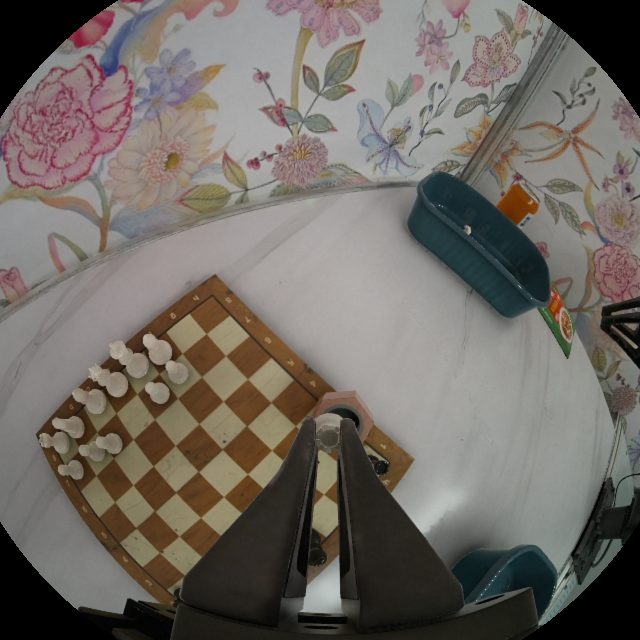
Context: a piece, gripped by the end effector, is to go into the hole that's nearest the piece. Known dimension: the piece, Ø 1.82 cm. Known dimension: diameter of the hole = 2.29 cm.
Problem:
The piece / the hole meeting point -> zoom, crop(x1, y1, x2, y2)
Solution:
crop(270, 350, 430, 510)
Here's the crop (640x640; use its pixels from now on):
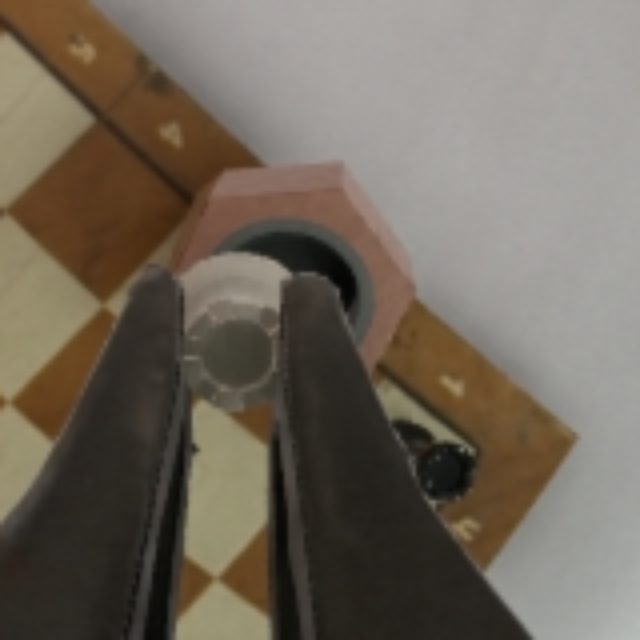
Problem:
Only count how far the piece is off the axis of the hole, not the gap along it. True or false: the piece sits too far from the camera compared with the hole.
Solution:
False
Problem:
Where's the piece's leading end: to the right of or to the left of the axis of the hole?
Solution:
left
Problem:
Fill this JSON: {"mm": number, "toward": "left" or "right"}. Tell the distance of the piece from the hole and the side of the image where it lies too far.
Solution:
{"mm": 5, "toward": "left"}
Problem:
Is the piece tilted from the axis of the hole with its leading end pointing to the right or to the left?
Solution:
left
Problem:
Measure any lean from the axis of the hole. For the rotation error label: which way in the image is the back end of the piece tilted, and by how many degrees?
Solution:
Right, 3°
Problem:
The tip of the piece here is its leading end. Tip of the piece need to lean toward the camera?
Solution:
Yes
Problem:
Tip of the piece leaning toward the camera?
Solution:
No
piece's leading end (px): x=237, y=327
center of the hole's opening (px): x=284, y=302
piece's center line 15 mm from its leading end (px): x=237, y=342
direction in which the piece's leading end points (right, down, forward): [0.03, 0.32, 0.95]
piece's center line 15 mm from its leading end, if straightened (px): x=222, y=376
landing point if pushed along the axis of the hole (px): x=262, y=245
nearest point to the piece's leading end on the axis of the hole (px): x=265, y=398
